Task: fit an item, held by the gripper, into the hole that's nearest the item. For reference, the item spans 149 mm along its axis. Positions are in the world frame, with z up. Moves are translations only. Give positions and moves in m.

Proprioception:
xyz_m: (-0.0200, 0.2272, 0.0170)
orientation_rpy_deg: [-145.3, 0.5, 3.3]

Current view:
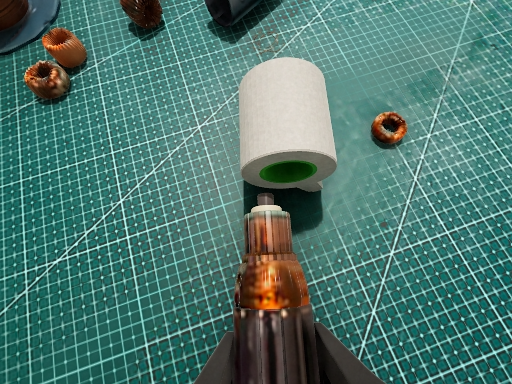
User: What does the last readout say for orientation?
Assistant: [-145.3, 0.5, 3.3]
